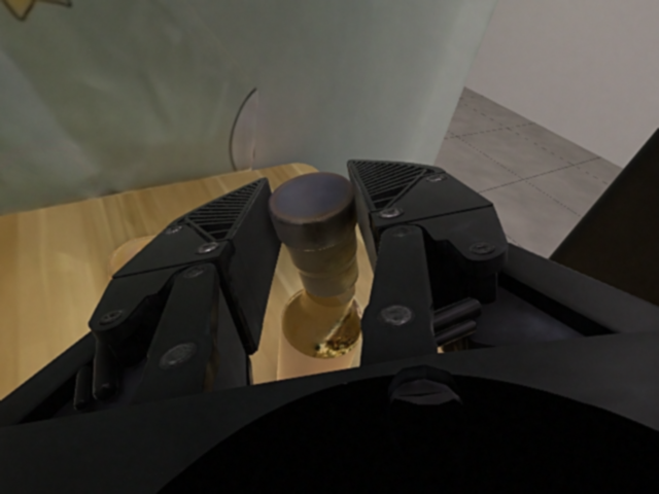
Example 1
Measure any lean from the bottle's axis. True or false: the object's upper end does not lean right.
true

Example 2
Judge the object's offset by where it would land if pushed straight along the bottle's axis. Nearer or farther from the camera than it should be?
nearer

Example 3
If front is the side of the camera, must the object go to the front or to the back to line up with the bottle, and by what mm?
To the back, 2 mm.

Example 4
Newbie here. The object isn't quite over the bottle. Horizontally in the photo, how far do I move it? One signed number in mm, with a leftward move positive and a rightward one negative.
-1 mm

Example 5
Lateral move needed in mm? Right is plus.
1 mm
